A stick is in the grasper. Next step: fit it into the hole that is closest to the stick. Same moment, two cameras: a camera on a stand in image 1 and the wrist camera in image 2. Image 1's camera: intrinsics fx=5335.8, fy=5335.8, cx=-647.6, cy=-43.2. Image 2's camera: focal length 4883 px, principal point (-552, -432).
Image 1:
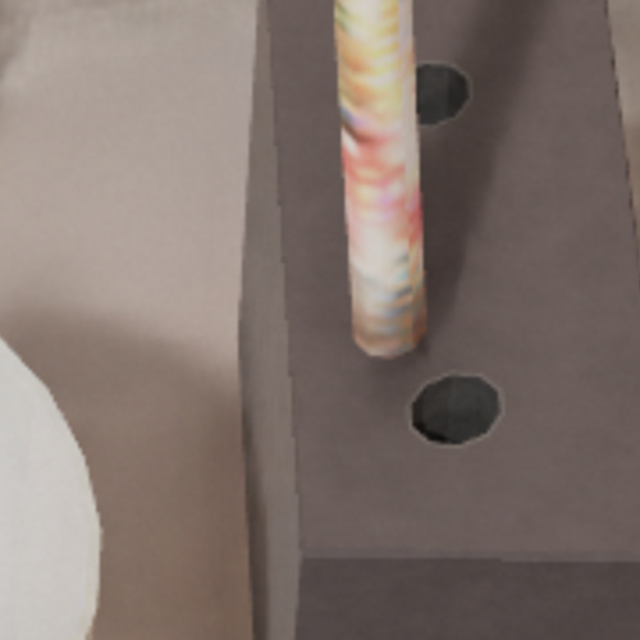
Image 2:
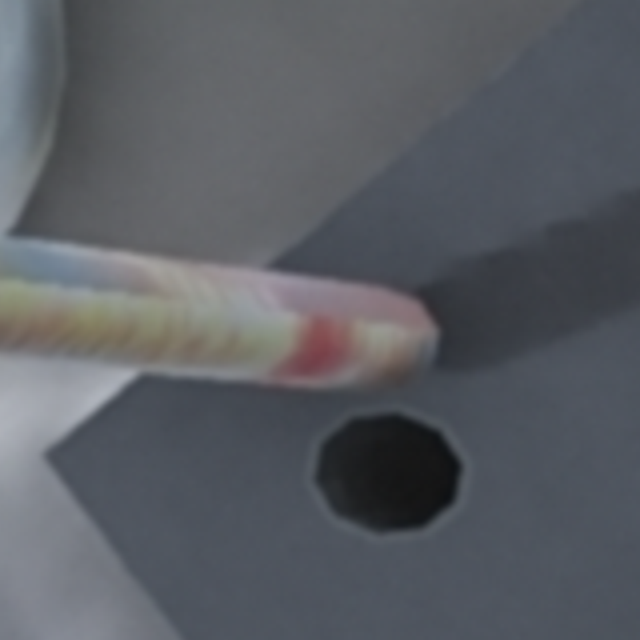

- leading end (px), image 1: (390, 333)
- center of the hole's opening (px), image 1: (455, 409)
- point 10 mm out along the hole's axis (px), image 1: (466, 303)
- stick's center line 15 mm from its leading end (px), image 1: (382, 184)
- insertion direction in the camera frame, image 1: [0.07, 0.74, 0.67]
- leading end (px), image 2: (381, 340)
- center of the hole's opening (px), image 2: (387, 473)
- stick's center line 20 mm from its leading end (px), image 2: (197, 320)
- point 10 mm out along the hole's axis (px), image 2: (327, 476)
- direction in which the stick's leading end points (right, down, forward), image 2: [0.53, 0.17, 0.83]
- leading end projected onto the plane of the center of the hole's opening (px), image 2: (397, 340)
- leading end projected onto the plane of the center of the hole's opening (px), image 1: (387, 363)
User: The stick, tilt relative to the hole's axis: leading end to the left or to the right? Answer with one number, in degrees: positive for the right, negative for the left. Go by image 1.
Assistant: 4.9
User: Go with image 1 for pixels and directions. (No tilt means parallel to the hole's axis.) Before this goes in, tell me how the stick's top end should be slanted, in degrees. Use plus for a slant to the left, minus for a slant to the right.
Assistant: -4.9°
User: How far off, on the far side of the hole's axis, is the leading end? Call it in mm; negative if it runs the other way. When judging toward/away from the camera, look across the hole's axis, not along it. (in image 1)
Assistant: 3.4
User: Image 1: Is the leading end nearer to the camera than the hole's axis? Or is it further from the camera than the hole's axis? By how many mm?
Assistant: further, 3.4 mm
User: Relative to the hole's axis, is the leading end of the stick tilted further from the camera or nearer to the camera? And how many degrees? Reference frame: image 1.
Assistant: further, 5.0 degrees
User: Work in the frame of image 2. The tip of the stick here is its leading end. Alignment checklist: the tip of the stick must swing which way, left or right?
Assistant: left
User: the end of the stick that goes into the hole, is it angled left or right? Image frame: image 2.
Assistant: right
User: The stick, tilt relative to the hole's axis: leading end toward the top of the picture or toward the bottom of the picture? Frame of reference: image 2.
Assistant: down
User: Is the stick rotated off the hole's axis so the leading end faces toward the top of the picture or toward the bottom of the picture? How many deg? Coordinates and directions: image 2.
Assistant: down, 1.7 degrees
